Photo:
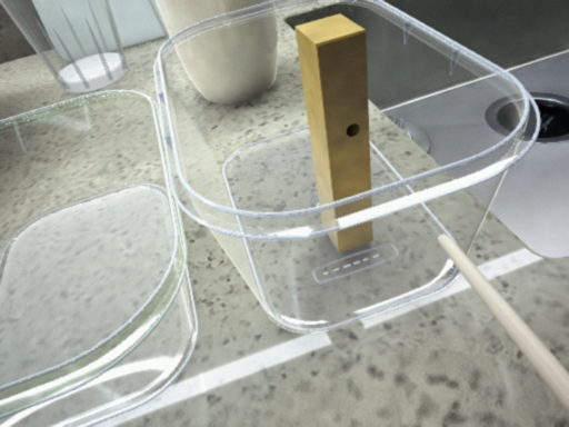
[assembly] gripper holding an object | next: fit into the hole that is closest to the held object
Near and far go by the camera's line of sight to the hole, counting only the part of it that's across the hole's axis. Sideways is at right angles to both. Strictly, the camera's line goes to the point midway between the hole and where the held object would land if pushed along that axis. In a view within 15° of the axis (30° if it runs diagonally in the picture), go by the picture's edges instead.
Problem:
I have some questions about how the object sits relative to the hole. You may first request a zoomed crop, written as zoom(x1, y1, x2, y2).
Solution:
zoom(289, 60, 569, 340)
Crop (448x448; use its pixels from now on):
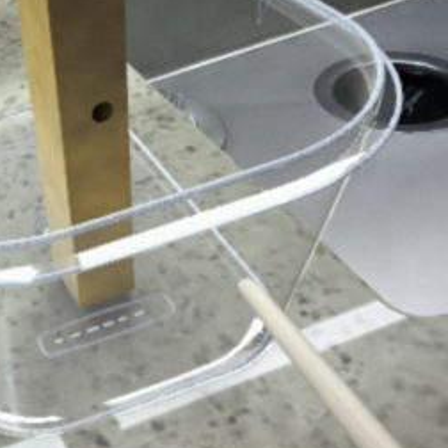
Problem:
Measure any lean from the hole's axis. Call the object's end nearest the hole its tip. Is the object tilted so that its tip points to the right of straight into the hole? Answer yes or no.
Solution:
yes
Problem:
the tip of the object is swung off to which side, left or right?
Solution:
right
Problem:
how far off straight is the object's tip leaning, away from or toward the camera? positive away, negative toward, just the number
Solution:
-2°
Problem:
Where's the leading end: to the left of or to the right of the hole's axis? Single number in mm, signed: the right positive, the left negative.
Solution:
-2.3
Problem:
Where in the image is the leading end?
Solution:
[243, 281]
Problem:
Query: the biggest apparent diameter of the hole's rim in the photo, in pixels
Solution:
24
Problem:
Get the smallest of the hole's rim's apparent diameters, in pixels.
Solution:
18
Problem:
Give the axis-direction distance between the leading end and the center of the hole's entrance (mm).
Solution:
64.1
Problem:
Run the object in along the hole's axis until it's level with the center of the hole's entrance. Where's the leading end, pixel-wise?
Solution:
[92, 115]
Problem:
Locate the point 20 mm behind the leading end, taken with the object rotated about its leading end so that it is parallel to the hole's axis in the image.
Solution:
[316, 362]
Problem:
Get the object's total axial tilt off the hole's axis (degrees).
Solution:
3
